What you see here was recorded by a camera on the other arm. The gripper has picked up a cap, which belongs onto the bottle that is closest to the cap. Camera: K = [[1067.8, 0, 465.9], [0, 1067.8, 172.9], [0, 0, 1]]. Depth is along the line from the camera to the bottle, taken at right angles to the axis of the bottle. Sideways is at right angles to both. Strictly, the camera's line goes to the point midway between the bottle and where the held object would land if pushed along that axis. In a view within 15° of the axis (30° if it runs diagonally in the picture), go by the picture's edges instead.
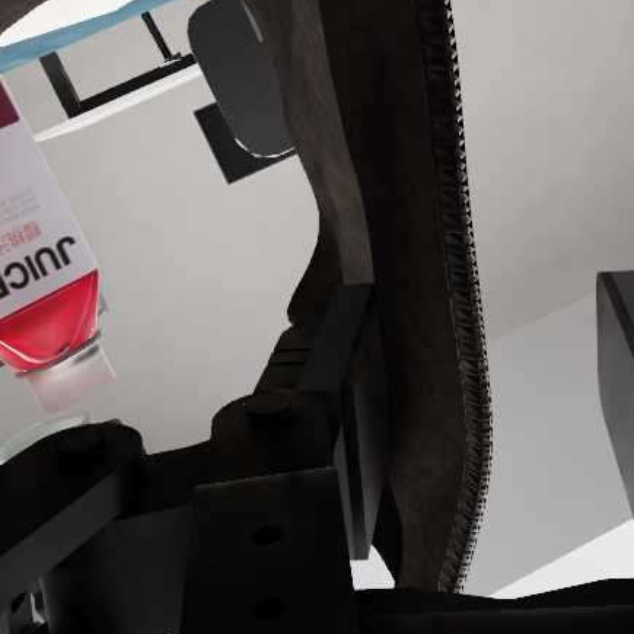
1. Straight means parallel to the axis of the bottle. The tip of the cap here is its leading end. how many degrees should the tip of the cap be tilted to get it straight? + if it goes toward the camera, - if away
-5°
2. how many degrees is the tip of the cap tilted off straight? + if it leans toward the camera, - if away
+5°
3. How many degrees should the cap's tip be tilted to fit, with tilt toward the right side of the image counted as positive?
-4°
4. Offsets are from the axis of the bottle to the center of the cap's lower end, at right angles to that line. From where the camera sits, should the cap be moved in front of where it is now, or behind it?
behind
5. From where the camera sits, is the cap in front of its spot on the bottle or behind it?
in front
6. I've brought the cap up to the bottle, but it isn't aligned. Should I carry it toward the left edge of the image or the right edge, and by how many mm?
The right edge, 20.4 mm
